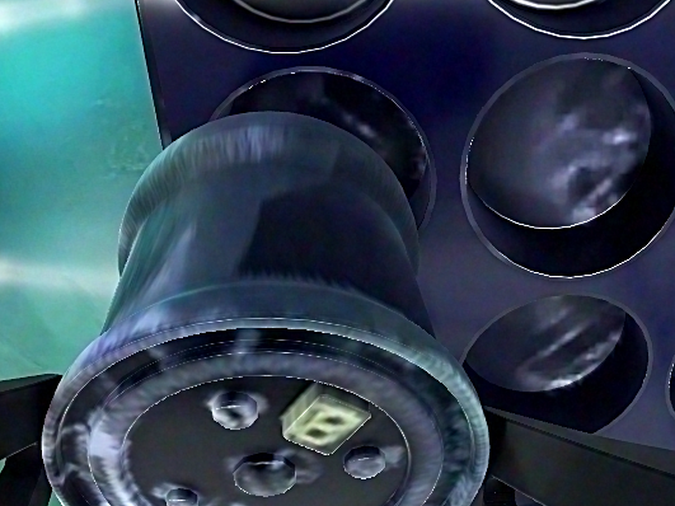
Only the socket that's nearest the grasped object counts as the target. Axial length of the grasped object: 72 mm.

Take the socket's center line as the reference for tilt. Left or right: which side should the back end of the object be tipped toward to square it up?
Left
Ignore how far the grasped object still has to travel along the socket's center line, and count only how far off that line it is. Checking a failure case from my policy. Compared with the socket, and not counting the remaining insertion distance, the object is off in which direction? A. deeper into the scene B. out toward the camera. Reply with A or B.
B
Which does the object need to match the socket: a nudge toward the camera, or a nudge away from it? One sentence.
It needs a nudge away from the camera.
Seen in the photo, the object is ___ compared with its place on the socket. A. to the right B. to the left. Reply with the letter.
B
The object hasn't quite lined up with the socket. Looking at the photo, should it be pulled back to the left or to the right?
It should be pulled back to the right.
